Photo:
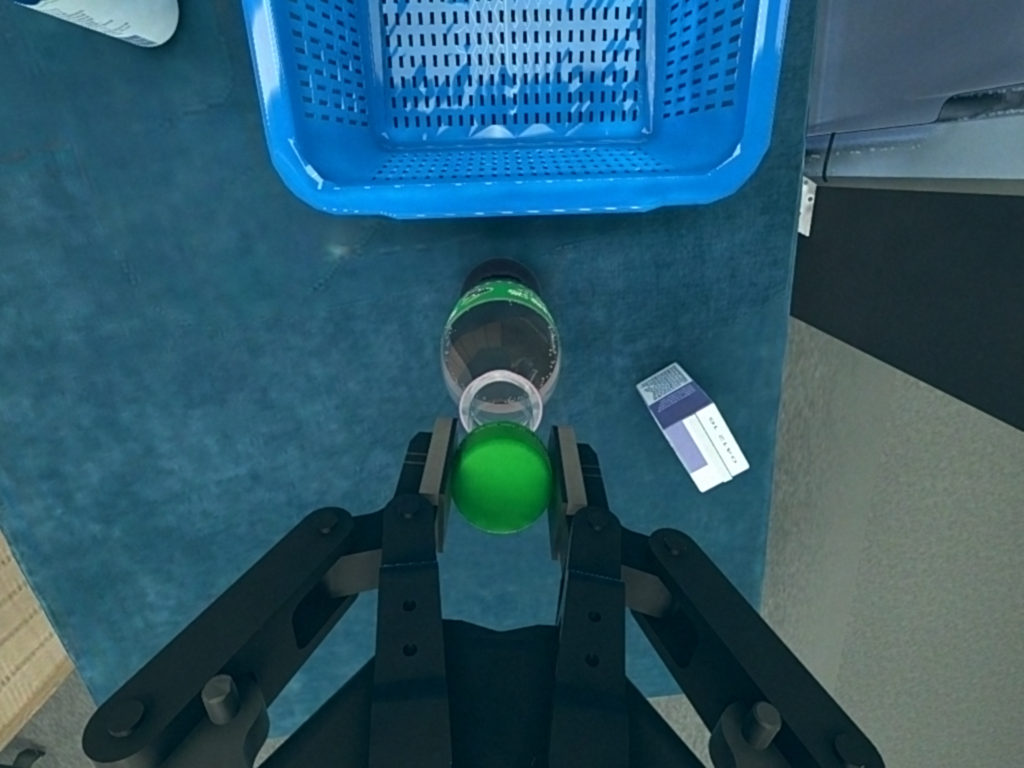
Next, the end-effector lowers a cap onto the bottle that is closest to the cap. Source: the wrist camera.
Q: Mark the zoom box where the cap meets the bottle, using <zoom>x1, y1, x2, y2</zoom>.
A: <zoom>390, 360, 610, 580</zoom>
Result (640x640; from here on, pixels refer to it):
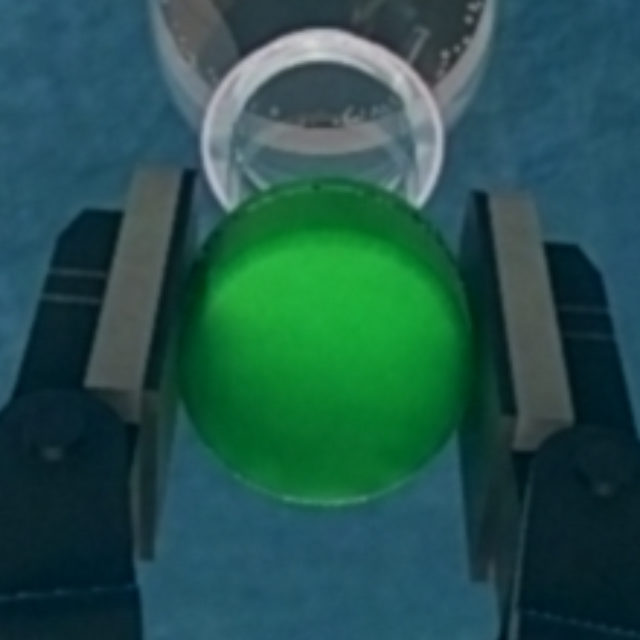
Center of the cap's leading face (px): [325, 309]
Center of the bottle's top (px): [322, 201]
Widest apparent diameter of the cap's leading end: 280 px
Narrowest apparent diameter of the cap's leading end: 261 px
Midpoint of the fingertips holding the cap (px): [327, 280]
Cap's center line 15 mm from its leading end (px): [325, 366]
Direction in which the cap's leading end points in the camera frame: [-0.02, -0.23, 0.97]
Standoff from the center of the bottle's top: 29.8 mm
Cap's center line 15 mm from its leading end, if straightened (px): [325, 387]
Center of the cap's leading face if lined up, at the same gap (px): [322, 324]
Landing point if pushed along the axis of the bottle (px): [325, 189]
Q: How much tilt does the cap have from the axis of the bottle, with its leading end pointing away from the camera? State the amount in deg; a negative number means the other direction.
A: 8.7
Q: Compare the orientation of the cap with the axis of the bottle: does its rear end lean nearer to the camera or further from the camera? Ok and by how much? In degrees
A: Nearer, 8.7 degrees
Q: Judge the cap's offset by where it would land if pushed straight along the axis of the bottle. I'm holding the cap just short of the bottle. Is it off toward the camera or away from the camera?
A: It's off toward the camera.
